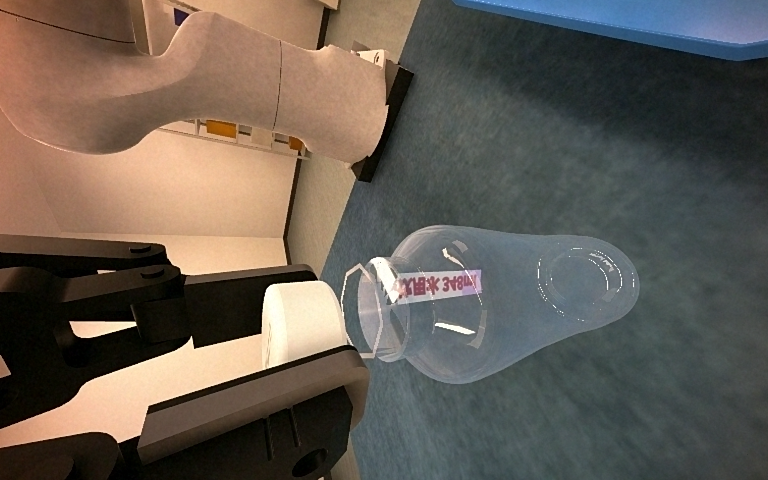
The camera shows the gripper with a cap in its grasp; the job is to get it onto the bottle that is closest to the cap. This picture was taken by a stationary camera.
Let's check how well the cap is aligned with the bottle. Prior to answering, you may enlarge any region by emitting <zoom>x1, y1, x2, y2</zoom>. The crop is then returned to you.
<zoom>240, 210, 460, 430</zoom>
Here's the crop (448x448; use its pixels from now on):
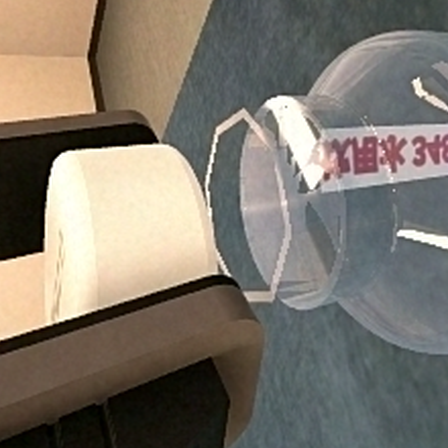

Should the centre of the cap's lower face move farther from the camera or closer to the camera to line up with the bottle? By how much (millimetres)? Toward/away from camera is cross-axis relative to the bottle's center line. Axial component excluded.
5.8 mm closer

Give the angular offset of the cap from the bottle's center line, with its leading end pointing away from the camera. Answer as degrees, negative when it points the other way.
0

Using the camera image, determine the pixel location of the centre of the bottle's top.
(241, 204)

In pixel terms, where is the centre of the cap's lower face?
(175, 261)

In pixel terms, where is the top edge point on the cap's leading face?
(164, 145)

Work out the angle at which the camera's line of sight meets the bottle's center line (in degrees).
65

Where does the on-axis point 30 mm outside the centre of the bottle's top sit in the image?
(26, 235)

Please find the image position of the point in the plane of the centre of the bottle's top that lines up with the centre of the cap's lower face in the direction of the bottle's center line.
(231, 250)

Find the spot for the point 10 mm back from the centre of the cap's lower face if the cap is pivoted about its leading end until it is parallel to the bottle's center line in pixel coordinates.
(107, 274)
